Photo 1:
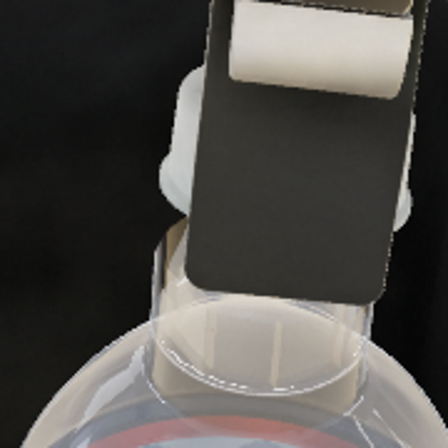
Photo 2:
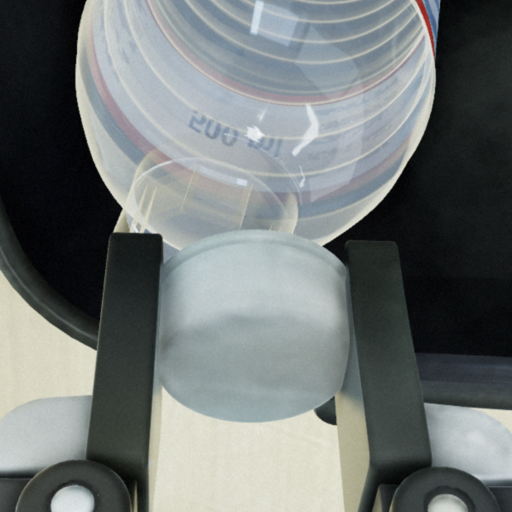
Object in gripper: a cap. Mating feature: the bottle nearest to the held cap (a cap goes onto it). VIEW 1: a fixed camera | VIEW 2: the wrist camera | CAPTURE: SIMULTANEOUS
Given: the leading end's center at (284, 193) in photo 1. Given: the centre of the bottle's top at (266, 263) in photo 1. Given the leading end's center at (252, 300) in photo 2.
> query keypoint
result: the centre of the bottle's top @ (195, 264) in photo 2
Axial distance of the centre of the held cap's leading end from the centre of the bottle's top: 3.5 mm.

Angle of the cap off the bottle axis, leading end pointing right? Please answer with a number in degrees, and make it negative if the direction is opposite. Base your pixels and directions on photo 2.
-12

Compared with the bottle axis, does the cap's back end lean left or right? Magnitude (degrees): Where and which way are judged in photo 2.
12° right

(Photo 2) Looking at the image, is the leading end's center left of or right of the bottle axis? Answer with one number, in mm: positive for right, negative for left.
9.3

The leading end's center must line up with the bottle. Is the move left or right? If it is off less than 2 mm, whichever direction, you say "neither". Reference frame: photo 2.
Left
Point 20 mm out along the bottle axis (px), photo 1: (280, 115)
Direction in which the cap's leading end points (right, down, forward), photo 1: [-0.12, 0.91, 0.40]
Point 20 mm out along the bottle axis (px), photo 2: (162, 370)
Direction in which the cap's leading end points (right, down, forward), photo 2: [-0.04, -0.73, 0.68]
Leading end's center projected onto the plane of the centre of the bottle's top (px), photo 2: (257, 283)
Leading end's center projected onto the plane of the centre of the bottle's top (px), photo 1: (282, 218)

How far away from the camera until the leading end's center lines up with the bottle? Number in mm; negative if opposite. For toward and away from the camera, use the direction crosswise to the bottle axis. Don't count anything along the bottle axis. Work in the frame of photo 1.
-9.2

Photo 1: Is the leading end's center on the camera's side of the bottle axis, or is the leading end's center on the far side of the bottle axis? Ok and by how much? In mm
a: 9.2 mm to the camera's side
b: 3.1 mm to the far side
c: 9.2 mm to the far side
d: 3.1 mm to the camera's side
c
